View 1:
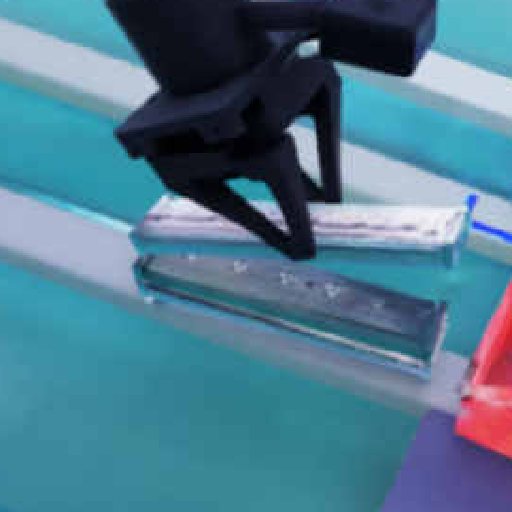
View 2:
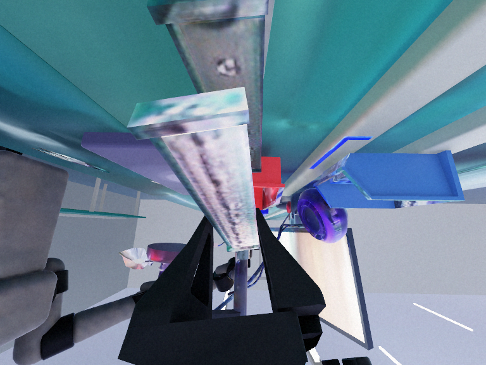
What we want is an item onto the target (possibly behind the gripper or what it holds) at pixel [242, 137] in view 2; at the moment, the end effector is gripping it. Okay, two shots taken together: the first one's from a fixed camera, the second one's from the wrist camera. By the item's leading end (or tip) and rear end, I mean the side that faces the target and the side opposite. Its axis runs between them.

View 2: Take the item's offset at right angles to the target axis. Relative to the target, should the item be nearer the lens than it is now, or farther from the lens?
Nearer
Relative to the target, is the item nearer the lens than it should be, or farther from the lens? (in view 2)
Farther
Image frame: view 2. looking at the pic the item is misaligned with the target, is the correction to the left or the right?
to the right
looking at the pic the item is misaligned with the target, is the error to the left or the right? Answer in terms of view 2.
to the left
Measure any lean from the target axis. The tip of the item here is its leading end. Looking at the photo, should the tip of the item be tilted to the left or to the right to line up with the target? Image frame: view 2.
To the right.
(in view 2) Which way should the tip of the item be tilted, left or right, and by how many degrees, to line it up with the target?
Right, 5 degrees
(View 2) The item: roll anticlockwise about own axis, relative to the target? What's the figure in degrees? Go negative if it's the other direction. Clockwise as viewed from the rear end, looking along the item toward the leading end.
0
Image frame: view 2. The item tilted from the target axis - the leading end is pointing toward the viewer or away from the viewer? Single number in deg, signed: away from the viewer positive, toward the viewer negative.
20
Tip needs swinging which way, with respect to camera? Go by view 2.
Toward the camera.
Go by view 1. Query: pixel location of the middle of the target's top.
(297, 283)
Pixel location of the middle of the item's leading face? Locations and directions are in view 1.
(303, 239)
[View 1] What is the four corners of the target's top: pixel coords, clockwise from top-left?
(175, 225), (437, 301), (423, 342), (150, 263)
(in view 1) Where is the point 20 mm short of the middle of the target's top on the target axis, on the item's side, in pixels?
(297, 262)
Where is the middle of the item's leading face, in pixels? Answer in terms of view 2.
(230, 206)
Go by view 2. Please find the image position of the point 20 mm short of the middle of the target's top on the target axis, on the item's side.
(242, 160)
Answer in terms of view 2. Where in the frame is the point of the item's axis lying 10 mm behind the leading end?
(231, 217)
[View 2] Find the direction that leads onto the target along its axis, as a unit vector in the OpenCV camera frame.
[0.02, -0.97, 0.24]
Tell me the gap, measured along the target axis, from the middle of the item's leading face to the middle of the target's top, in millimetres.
55.6
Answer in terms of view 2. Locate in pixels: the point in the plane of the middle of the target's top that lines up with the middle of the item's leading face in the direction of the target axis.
(232, 142)
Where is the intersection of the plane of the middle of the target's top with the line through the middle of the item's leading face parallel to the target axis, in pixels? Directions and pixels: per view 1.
(304, 297)
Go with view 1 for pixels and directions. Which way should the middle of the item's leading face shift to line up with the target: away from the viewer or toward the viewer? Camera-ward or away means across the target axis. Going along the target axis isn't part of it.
Away
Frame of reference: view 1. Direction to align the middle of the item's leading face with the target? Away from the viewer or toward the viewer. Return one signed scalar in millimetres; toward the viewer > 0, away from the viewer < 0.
-11.5
